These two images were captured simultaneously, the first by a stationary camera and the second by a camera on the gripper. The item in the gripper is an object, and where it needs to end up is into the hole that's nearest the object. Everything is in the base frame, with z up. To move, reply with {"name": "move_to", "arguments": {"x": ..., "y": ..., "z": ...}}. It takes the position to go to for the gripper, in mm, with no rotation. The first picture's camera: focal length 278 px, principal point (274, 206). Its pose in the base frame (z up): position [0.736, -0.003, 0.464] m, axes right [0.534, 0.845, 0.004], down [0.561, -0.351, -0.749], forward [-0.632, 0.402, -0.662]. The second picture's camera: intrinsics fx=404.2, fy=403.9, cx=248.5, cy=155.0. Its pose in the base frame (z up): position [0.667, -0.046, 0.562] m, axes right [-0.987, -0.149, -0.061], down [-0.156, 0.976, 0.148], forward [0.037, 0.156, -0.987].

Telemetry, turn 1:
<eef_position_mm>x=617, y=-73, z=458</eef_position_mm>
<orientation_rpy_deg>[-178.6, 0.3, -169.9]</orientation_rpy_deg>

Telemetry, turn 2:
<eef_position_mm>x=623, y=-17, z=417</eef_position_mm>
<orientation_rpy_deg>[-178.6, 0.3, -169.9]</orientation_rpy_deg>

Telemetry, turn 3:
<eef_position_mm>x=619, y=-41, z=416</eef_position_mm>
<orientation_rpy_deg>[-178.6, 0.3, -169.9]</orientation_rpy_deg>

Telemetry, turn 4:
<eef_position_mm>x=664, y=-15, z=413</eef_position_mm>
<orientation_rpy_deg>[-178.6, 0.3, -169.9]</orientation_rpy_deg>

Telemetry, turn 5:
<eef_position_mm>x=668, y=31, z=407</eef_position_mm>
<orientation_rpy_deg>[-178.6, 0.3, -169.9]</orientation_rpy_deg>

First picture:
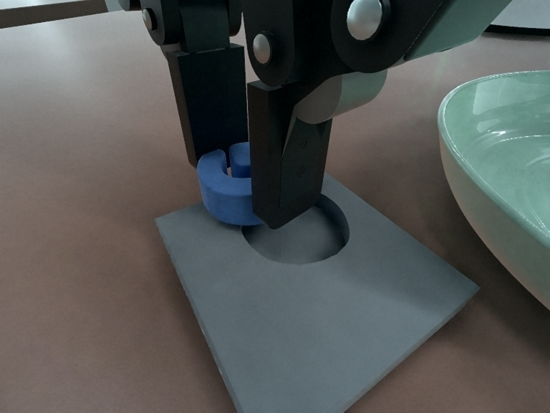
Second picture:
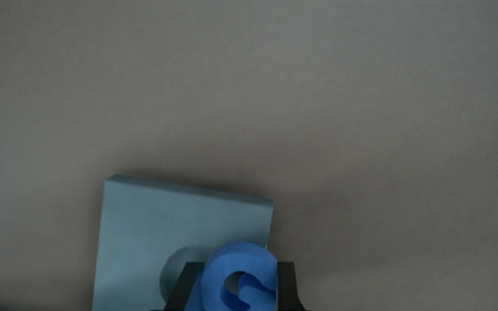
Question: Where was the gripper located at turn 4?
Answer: x=664, y=-15, z=413

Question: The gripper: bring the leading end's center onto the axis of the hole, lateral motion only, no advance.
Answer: {"name": "move_to", "arguments": {"x": 685, "y": 38, "z": 407}}

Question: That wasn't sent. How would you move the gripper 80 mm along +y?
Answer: {"name": "move_to", "arguments": {"x": 668, "y": 111, "z": 407}}
